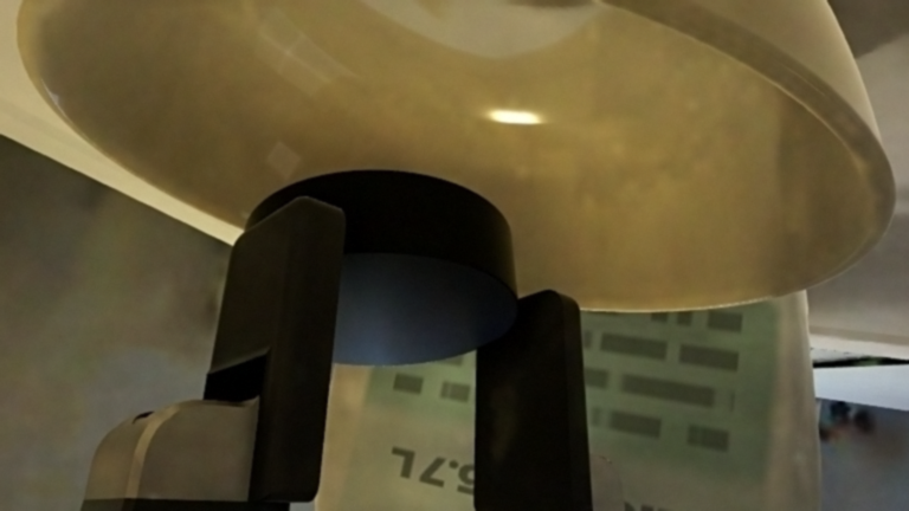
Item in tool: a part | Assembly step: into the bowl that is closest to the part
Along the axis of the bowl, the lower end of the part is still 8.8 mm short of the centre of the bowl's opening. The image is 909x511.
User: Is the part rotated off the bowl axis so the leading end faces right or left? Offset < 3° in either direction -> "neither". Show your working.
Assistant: Leading end at (381, 247)
10 mm back along its center line: (380, 295)
If it were straight, that would be at (368, 299)
The difference has a component of 10.8 px right
At about 5.55 px/mm, that's 10.8 / 5.55 = 1.9 mm
Its rear end leans asin(1.9 / 10) = 11° that way, so its leading end points left
Answer: Left
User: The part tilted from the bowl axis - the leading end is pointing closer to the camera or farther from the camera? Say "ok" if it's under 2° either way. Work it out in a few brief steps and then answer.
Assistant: If it were straight, the part would be seen about 76° from end-on
It's seen about 60° from end-on
Its rear end leans 76 - 60 = 16° closer to the camera, so its leading end points farther from the camera
Answer: Farther
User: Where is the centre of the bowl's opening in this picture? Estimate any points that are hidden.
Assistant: (437, 212)
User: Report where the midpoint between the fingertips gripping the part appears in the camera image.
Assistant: (423, 259)
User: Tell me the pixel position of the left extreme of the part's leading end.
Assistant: (244, 240)
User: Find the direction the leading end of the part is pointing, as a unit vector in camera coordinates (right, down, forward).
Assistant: [-0.04, -0.87, 0.49]
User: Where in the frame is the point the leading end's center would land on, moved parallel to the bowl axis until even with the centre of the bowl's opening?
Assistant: (391, 203)
